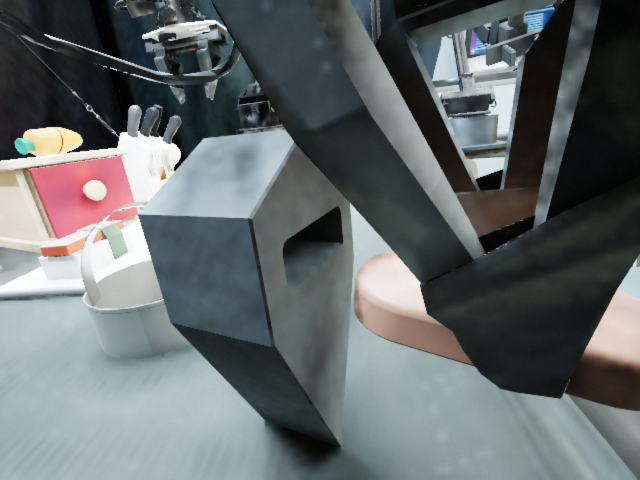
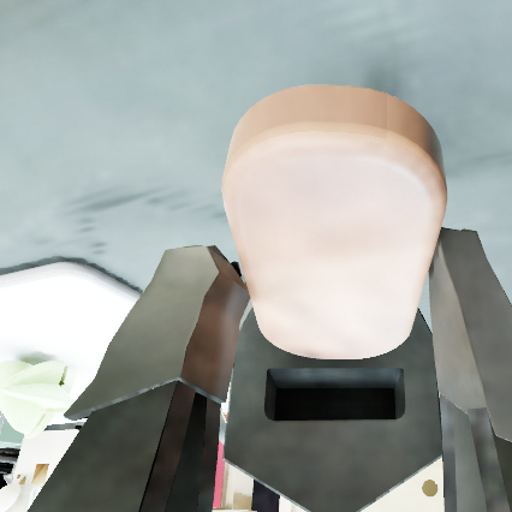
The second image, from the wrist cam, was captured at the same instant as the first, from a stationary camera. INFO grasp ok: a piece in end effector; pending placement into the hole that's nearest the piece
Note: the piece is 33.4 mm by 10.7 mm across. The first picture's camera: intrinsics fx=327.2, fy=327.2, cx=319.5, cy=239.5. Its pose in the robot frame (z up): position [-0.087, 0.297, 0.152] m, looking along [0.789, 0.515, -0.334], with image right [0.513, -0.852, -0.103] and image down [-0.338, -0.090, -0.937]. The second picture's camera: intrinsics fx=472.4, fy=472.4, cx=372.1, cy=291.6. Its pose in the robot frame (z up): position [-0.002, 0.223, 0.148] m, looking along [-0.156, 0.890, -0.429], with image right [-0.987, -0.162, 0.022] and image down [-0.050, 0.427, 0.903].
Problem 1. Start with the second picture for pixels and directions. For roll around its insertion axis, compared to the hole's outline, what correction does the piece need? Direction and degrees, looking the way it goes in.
Counterclockwise 1.5°
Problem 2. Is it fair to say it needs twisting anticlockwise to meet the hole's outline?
Yes
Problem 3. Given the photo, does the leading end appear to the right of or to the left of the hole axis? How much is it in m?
right, 0.0001 m
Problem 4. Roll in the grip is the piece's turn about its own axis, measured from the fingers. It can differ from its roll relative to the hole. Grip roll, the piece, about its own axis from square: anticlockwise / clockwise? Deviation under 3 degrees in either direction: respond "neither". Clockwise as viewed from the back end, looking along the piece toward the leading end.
neither
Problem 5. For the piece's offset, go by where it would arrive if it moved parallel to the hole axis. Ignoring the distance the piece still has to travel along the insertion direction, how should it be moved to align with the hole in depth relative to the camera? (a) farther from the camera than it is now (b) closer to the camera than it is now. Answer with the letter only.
b
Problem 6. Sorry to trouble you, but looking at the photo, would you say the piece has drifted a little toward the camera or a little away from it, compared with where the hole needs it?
away
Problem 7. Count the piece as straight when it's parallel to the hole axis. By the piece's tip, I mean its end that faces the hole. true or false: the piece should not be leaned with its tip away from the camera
false
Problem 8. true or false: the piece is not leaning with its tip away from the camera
true
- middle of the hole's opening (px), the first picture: (317, 243)
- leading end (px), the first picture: (359, 278)
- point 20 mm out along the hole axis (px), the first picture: (386, 248)
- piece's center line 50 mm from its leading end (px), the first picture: (574, 327)
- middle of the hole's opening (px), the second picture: (335, 393)
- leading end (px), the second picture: (336, 342)
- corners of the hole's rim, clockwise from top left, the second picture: (267, 368), (403, 368), (406, 419), (263, 420)
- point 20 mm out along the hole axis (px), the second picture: (335, 372)
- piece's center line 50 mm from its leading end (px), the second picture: (336, 201)
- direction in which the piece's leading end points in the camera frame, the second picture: [-0.07, 0.54, 0.84]
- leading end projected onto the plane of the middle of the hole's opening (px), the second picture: (336, 357)
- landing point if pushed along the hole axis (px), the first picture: (321, 274)
